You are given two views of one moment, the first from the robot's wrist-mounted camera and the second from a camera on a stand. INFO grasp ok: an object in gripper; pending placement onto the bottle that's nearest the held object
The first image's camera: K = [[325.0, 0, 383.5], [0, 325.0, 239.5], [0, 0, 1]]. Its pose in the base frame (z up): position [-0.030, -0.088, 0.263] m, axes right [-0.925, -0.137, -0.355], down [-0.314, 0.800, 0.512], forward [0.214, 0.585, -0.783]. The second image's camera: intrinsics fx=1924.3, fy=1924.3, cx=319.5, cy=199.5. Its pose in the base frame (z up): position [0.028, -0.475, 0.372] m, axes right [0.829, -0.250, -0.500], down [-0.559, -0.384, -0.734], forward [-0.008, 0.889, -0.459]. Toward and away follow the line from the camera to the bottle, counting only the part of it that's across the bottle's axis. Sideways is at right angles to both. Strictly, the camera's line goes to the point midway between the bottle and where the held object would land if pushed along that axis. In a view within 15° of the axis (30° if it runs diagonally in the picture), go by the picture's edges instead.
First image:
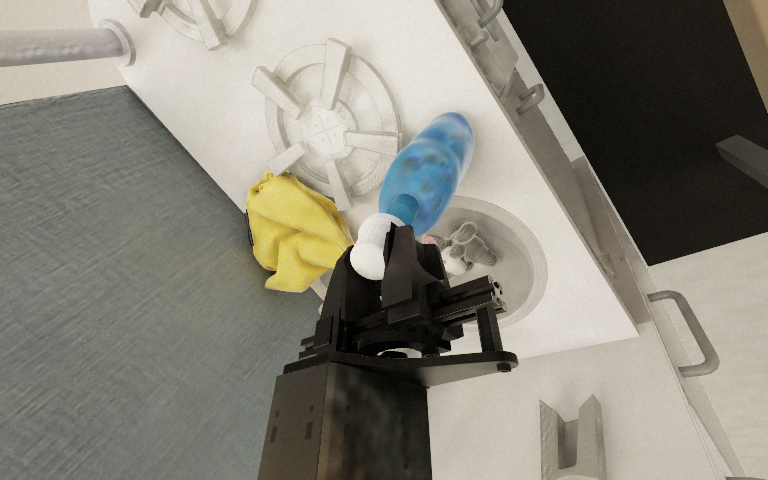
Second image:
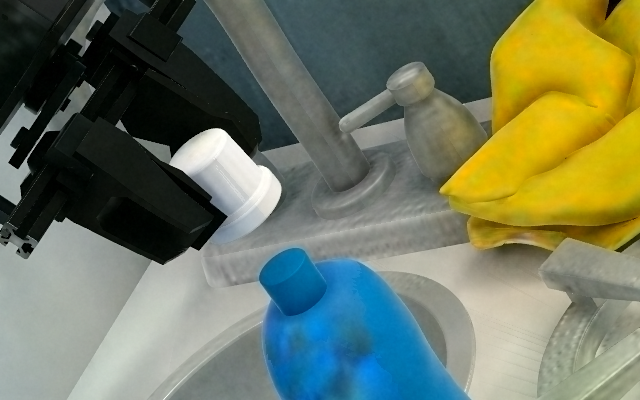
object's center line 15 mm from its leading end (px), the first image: (376, 252)
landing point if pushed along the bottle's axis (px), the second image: (281, 264)
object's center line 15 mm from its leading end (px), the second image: (213, 174)
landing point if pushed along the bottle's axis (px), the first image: (398, 216)
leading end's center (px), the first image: (385, 235)
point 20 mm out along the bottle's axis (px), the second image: (244, 213)
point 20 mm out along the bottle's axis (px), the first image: (386, 234)
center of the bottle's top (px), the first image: (399, 216)
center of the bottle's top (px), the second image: (281, 265)
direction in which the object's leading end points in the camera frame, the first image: [0.29, -0.53, 0.80]

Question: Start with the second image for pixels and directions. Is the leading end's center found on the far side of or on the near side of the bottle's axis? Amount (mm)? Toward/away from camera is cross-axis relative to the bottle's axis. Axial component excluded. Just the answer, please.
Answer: 0.6 mm to the far side
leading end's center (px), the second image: (244, 211)

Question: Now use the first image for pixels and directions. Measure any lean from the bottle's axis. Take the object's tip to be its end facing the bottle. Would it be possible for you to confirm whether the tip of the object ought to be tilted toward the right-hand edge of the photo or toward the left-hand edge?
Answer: It ought to be tilted toward the right-hand edge.

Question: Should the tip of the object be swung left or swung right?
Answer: It should be swung right.
